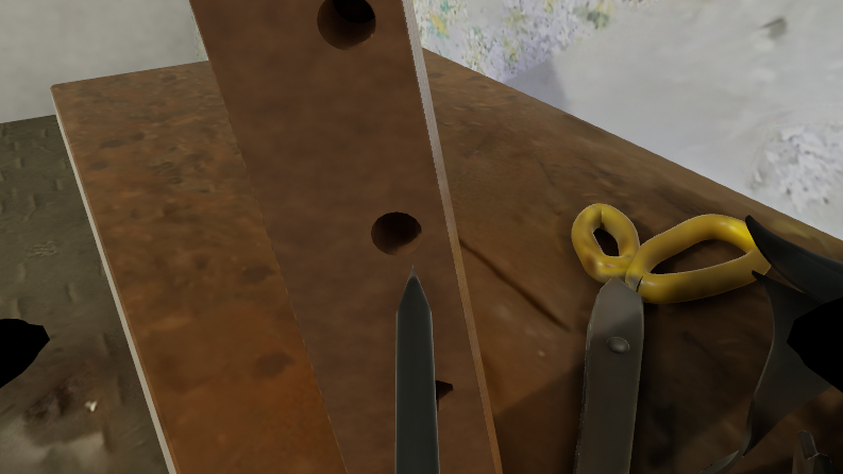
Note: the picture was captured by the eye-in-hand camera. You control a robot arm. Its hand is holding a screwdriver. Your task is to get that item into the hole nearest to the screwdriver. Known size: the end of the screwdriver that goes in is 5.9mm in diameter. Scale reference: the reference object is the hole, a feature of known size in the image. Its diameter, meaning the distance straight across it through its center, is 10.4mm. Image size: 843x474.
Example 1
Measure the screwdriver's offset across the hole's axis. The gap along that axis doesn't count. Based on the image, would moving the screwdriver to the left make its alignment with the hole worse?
No

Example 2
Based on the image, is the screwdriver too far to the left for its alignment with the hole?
No

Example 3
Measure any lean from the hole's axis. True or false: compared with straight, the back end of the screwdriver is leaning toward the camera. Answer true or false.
false

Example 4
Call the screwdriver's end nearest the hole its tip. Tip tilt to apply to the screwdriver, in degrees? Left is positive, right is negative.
-3°

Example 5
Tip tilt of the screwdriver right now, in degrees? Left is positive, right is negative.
+3°

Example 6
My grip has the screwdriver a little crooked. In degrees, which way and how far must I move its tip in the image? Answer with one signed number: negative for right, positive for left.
-3°

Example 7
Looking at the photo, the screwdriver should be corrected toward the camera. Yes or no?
No
